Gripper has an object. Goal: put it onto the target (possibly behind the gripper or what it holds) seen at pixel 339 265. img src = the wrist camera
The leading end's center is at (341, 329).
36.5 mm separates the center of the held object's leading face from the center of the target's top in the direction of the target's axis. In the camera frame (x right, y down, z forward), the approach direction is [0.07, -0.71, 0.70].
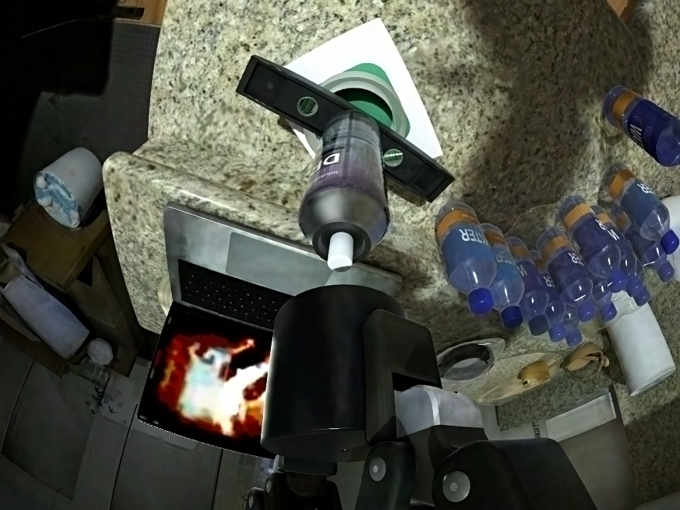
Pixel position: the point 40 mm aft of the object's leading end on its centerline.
(344, 430)

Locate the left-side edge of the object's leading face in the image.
(275, 327)

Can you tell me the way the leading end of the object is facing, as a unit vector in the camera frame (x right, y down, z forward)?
[-0.03, -0.65, 0.76]

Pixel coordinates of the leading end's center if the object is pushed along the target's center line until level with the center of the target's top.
(346, 260)

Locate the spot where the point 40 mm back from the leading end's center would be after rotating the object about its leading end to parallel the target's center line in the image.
(333, 432)

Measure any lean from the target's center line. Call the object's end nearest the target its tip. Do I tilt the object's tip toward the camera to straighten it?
Yes.

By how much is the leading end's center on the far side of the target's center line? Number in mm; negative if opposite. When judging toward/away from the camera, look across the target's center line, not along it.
-3.4

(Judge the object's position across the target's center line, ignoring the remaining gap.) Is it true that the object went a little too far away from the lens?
No

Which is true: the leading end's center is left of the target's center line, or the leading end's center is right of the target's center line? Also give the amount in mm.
Right, 3.0 mm
